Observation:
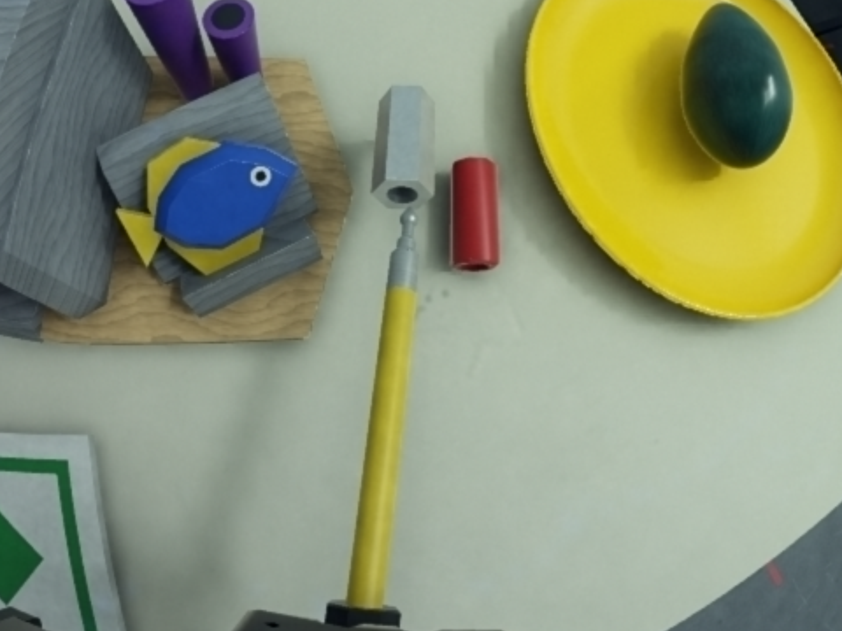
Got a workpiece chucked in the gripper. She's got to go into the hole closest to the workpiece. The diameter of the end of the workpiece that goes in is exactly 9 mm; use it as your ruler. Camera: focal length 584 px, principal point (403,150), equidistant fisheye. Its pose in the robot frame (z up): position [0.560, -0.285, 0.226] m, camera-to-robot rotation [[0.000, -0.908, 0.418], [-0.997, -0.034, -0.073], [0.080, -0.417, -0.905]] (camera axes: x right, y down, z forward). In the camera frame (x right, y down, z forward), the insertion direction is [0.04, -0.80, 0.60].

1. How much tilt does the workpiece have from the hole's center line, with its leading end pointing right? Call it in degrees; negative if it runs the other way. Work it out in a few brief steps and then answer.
Leading end at (410,207)
50 mm back along its center line: (393,357)
If it were straight, that would be at (404,359)
The difference has a component of 10.7 px left
At about 3.6 px/mm, that's 10.7 / 3.6 = 3.0 mm
Its back end leans asin(3.0 / 50) = 3° that way, so its leading end points right
So: +3

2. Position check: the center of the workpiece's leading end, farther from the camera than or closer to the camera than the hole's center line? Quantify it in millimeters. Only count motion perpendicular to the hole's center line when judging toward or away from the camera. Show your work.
Leading end at (410,207), hole at (402,195)
Gap along the axis ≈ 6.2 mm
Pushed straight in, it lands at (411,191)
Its miss has a component of 4.1 px closer to the camera
Scale that way ≈ 1.66 px/mm
Offset = 4.1 / 1.66 = 2.5 mm
So: Closer, 2.5 mm

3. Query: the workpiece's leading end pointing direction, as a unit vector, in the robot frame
[0.97, -0.12, -0.22]

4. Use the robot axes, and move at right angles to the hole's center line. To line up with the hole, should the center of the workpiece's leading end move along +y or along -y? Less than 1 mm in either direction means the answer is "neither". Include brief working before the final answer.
Move right ≈ -2.9 mm, along [-0.04, -1.00, 0.07]
Move farther from the camera ≈ 2.5 mm, along [-0.21, -0.06, -0.98]
y: -2.9 × -1.0 + 2.5 × -0.06 = 2.8 mm
So: +y

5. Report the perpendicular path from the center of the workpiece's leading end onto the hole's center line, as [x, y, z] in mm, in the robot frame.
[-0.4, 2.7, -2.6]

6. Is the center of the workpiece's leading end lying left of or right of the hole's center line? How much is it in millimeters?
Right, 2.9 mm

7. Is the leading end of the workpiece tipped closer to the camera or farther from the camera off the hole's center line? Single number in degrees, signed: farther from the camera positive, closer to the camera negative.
+1

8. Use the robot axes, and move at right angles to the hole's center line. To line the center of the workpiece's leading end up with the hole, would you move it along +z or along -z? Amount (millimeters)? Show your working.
Move right ≈ -2.9 mm, along [-0.04, -1.00, 0.07]
Move farther from the camera ≈ 2.5 mm, along [-0.21, -0.06, -0.98]
z: -2.9 × 0.07 + 2.5 × -0.98 = -2.7 mm
So: -z, 2.7 mm

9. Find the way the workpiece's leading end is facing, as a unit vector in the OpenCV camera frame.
[0.10, -0.78, 0.61]

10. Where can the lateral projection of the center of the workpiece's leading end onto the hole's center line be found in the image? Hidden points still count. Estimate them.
(401,211)
